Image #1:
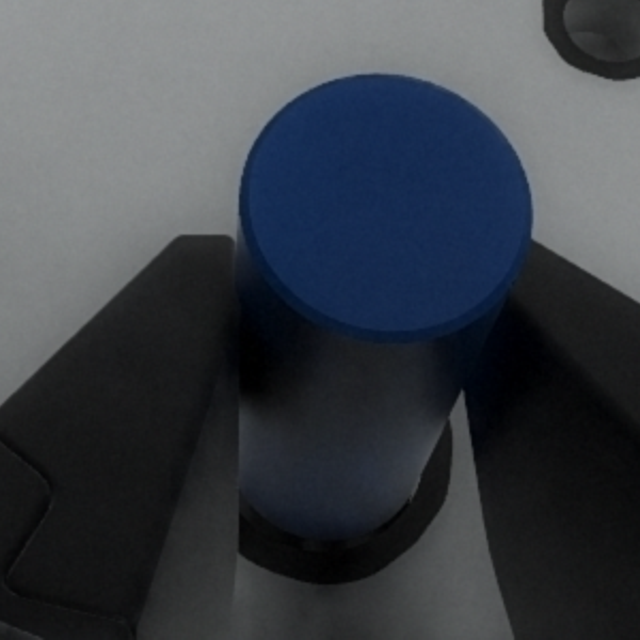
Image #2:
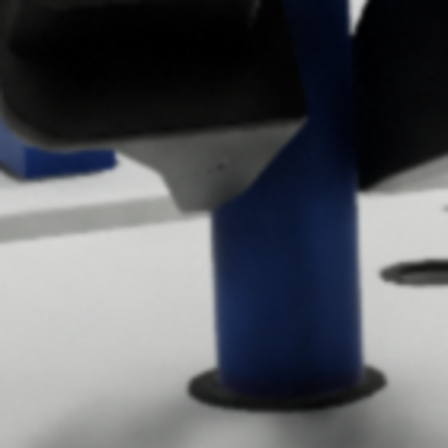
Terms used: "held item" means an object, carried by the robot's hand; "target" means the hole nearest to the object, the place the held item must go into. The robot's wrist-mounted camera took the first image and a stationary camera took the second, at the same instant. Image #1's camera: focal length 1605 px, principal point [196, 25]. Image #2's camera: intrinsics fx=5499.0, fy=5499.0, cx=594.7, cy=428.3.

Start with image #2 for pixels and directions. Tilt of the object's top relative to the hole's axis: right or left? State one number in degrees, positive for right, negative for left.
0

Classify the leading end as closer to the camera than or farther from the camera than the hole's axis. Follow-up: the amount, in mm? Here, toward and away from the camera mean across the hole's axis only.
0.3 mm farther

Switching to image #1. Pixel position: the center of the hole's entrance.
[319, 444]

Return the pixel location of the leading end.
[324, 440]

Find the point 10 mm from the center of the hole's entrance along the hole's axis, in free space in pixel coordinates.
[327, 408]

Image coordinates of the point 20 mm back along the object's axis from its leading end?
[343, 364]

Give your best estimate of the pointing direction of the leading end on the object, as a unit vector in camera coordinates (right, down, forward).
[0.00, 0.49, 0.87]

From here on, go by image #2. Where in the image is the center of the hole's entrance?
[287, 384]

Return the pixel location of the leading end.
[290, 381]

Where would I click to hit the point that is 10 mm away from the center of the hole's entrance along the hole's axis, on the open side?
[283, 296]

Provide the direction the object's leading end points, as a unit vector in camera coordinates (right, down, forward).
[0.03, 0.96, 0.28]

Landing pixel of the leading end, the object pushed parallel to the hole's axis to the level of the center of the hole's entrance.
[291, 383]

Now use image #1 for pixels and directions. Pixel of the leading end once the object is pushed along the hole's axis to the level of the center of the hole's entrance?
[324, 441]
